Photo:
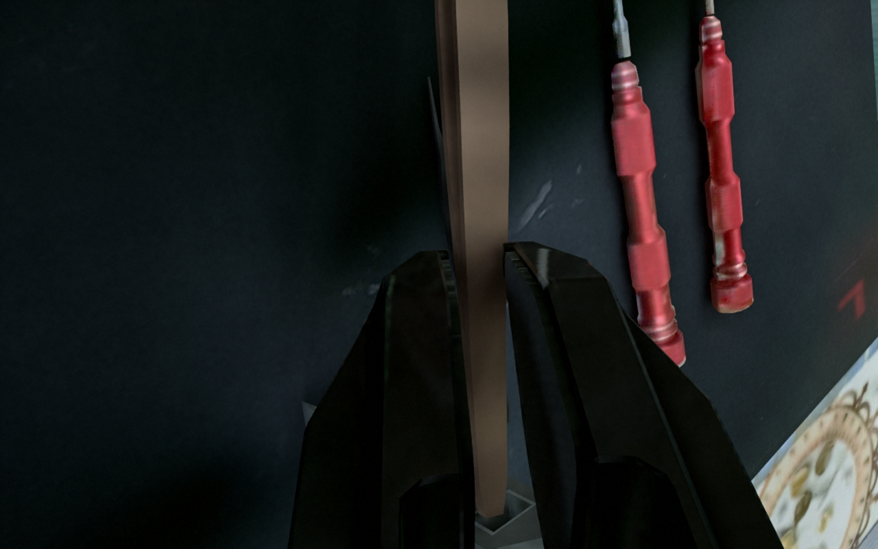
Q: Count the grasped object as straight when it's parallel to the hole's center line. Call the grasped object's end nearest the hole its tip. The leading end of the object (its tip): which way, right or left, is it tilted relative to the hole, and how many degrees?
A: Left, 2°
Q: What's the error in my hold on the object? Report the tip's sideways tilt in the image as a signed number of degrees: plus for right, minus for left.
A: -2°
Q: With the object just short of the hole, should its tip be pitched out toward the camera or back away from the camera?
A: Back away from the camera
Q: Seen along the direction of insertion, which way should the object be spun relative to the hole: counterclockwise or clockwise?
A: It should be spun counterclockwise.
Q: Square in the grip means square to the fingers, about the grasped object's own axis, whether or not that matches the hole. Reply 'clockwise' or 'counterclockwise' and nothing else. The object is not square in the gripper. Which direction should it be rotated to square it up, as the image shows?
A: clockwise
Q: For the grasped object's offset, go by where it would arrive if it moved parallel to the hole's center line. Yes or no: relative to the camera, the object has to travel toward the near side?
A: No
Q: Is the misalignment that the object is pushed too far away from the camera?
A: No
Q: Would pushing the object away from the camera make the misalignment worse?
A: No
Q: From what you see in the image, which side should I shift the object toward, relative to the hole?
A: The right
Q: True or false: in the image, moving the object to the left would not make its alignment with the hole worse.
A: False
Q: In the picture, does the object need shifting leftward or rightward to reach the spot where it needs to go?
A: It needs shifting rightward.
